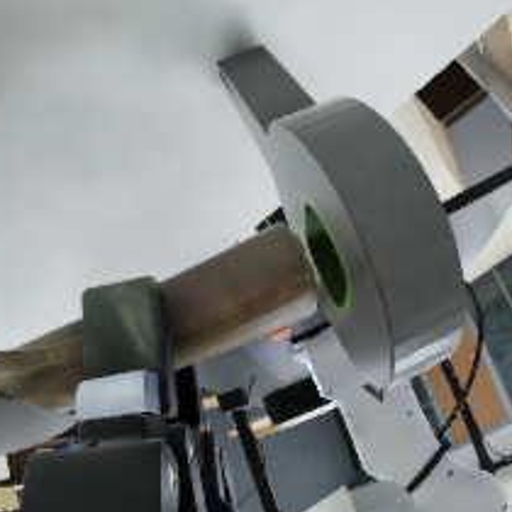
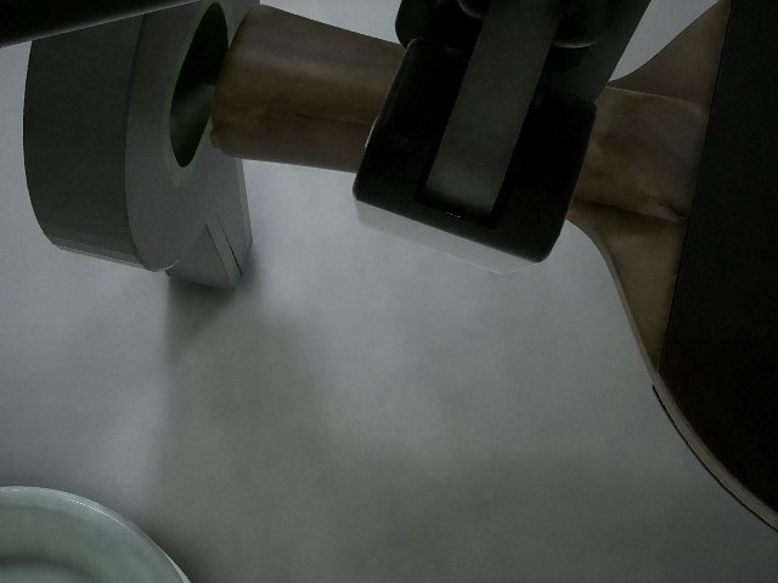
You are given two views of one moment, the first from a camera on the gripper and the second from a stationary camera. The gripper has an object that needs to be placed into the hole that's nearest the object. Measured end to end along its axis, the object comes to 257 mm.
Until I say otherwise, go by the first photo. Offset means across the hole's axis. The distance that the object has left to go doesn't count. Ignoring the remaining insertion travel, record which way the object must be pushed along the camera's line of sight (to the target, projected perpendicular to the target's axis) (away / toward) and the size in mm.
Toward, 5.3 mm
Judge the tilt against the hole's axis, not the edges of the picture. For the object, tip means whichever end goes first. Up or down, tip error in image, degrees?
Up 2°
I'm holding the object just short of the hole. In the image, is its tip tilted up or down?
Up
